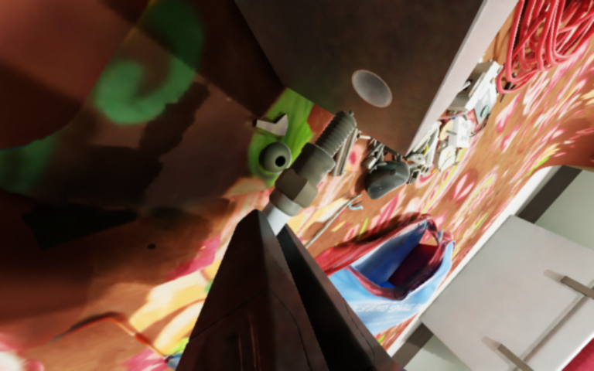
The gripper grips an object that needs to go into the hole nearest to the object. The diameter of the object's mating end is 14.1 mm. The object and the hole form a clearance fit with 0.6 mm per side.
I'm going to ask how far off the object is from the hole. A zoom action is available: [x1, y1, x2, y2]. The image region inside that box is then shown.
[280, 30, 480, 230]
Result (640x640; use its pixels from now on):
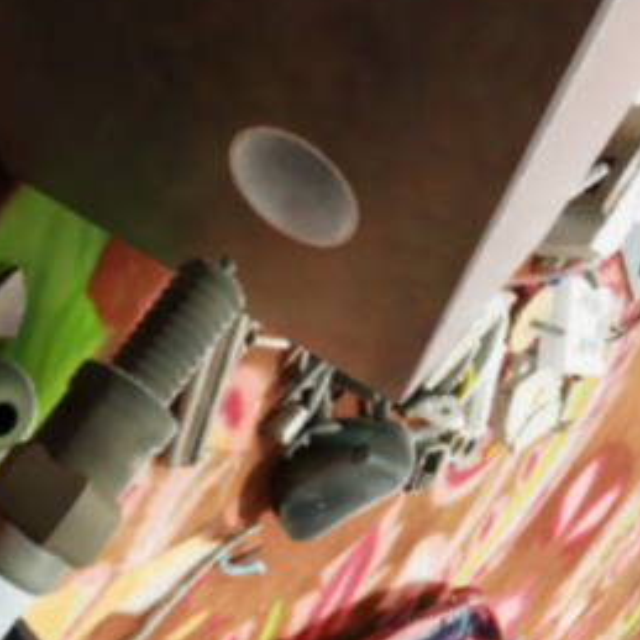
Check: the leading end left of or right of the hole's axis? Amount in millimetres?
Left, 0.2 mm
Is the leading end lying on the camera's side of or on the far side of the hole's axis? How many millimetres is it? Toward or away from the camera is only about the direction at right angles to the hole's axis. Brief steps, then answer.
Leading end at x=230, y=261, hole at x=290, y=190
Gap along the axis ≈ 7.9 mm
Pushed straight in, it lands at x=272, y=209
Its miss has a component of 25.9 px away from the camera
Scale that way ≈ 4.72 px/mm
Offset = 25.9 / 4.72 = 5.5 mm
=> Far side, 5.5 mm
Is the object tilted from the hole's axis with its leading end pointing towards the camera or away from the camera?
Away
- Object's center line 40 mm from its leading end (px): x=34, y=526
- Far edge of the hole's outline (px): x=267, y=218
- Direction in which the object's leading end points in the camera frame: [0.59, -0.81, 0.01]
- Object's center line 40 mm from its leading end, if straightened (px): x=21, y=514
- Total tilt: 4°
